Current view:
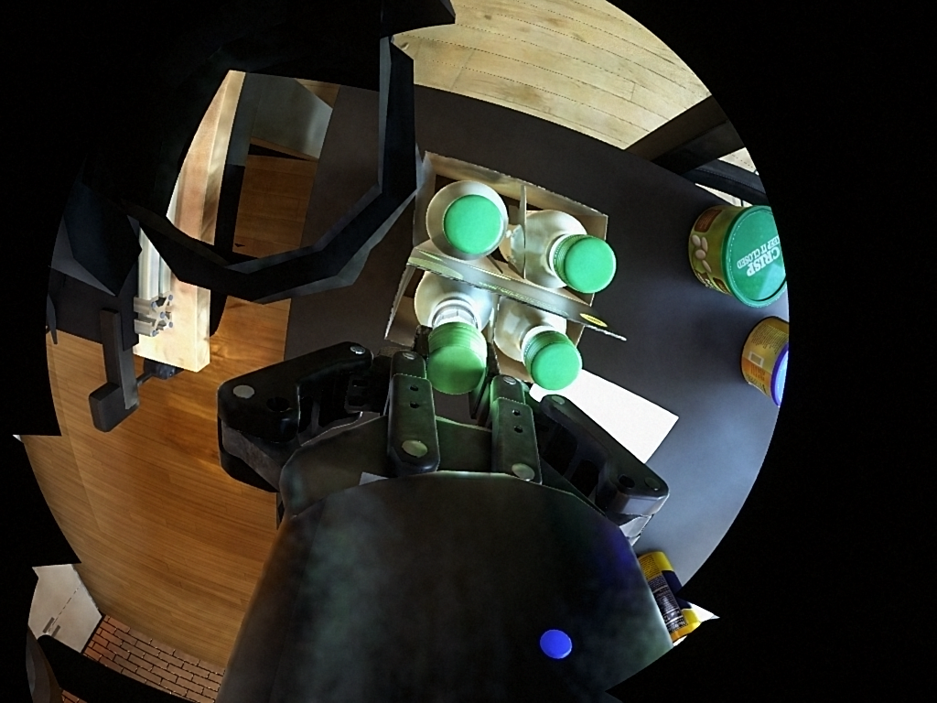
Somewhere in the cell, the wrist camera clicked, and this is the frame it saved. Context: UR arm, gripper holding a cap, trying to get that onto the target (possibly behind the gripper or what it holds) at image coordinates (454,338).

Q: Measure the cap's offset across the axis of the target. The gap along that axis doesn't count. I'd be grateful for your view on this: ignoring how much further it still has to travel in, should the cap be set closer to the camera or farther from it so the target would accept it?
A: closer
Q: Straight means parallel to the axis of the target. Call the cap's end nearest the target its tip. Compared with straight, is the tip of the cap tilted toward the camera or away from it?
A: The tip is tilted 15° toward the camera.
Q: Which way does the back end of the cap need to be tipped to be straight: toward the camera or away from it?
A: The back end needs to be tipped toward the camera.
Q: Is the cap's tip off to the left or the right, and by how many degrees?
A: The right, 4°
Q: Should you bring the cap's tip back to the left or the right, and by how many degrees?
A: The left, 4°
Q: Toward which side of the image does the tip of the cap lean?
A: Right
